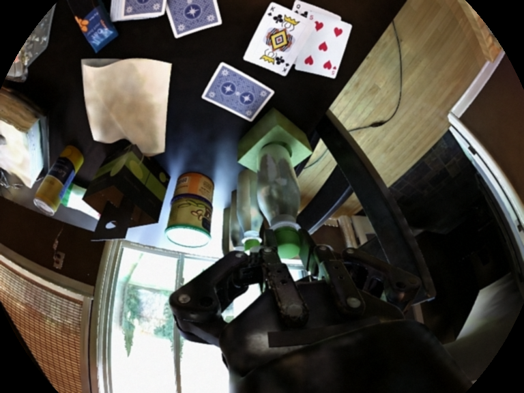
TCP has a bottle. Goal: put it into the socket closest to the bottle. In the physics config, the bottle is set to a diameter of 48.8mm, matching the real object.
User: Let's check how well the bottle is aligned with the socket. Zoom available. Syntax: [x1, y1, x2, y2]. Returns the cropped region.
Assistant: [190, 110, 360, 280]
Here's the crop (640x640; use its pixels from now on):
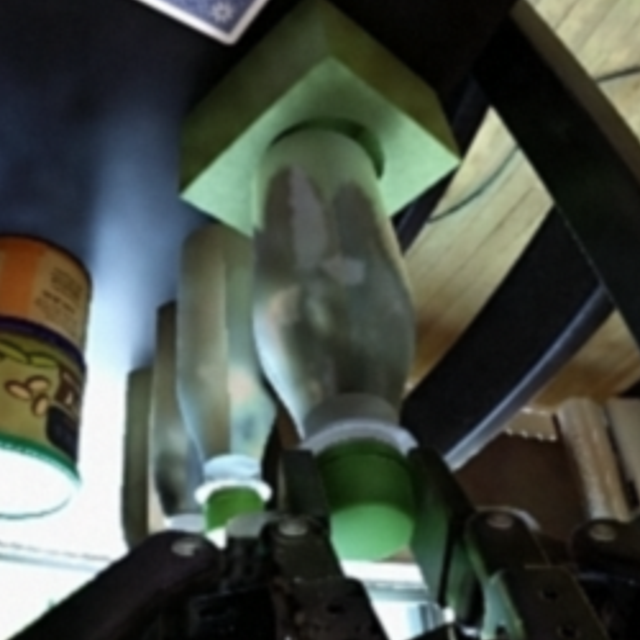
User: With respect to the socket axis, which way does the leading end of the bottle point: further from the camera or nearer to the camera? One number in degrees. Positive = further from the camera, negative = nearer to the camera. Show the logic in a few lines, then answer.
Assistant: If it were straight, the bottle would be seen about 42° from end-on
It's seen about 28° from end-on
Its rear end leans 42 - 28 = 14° nearer to the camera, so its leading end points further from the camera
So: 14
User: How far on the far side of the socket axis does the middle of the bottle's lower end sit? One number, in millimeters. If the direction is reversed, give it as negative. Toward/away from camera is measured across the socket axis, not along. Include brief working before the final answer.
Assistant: Leading end at (314, 186), socket at (323, 167)
Gap along the axis ≈ 7.5 mm
Pushed straight in, it lands at (312, 173)
Its miss has a component of 4.6 px further from the camera
Scale that way ≈ 1.88 px/mm
Offset = 4.6 / 1.88 = 2.4 mm
So: 2.4
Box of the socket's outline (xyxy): [261, 117, 385, 212]
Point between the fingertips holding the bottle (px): (356, 486)
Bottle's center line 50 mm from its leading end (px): (325, 254)
